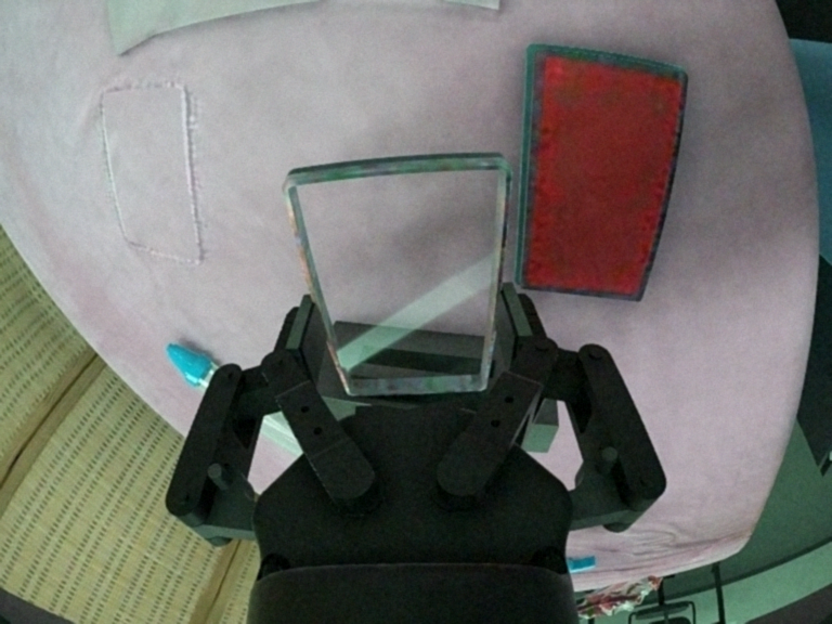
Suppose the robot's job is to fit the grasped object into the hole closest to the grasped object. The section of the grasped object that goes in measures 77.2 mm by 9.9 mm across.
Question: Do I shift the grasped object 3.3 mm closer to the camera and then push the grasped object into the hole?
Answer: Not yet. Swing the grasped object's back end 7° farther from the camera, pivoting on its leading end. Roll it 12° clockwise, as seen from its back end. Then make that move, and push it straight in.

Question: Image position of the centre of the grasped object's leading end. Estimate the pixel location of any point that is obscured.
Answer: (416,387)

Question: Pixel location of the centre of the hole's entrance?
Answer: (418,394)

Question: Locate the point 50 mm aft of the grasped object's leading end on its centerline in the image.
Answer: (414,325)

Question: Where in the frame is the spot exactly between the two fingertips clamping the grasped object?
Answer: (408,301)

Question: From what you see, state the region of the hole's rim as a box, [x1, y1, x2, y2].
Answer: [343, 374, 494, 413]

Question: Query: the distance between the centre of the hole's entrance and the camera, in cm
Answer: 21.1 cm

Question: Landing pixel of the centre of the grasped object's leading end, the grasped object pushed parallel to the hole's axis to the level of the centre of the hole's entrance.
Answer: (416,389)
